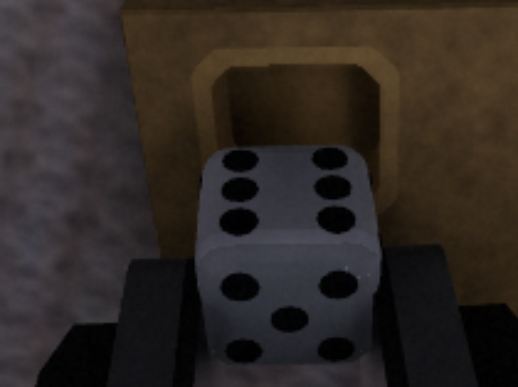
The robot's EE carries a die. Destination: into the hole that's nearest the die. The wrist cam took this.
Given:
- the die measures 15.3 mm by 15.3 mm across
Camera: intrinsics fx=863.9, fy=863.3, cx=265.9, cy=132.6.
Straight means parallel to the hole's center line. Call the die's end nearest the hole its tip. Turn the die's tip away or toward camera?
away
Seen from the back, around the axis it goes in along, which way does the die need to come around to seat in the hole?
Counterclockwise
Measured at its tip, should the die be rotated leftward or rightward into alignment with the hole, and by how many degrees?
Rightward, 7°
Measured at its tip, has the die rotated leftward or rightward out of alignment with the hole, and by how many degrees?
Leftward, 7°
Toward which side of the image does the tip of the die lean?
Left
